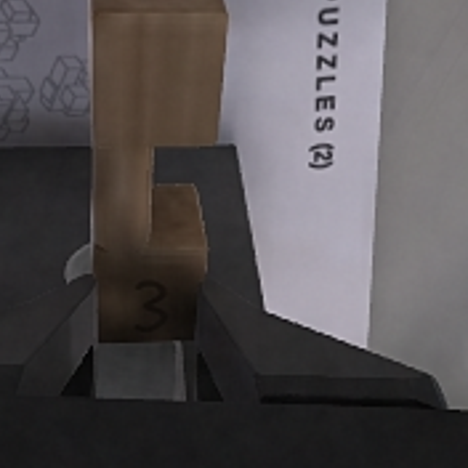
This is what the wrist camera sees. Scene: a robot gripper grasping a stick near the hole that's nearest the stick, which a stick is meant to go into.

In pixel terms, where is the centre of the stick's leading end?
(144, 309)
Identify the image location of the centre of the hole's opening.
(122, 382)
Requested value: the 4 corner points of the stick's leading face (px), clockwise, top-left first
(91, 277), (189, 275), (200, 343), (94, 347)
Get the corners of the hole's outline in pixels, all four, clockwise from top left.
(67, 343), (175, 341), (182, 424), (63, 426)
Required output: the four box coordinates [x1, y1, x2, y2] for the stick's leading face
[91, 275, 200, 347]
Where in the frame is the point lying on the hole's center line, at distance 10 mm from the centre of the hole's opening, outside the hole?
(121, 344)
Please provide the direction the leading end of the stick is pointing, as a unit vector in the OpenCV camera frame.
[-0.04, 0.74, 0.67]
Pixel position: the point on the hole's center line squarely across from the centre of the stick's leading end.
(121, 326)
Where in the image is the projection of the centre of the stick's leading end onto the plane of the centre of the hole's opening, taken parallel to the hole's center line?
(143, 366)
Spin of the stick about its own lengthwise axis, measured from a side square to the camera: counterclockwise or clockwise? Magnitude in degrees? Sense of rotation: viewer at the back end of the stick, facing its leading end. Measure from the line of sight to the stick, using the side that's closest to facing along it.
6 degrees counterclockwise
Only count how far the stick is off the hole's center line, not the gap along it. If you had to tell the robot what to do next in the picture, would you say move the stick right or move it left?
I'd say move it left.
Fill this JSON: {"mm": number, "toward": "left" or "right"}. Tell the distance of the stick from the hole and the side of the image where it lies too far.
{"mm": 4.1, "toward": "right"}
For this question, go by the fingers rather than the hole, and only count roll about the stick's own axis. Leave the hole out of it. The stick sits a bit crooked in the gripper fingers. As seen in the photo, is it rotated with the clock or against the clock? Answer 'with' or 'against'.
against
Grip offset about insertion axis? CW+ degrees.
-6°
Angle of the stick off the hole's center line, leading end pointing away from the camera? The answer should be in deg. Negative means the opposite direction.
0
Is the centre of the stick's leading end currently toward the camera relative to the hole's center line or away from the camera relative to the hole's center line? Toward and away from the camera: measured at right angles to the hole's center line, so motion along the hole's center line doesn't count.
Away
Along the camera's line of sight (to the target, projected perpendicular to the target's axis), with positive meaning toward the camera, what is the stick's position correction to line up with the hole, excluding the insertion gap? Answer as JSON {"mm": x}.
{"mm": 4.3}
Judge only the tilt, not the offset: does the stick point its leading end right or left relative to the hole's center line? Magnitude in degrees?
1 degree left
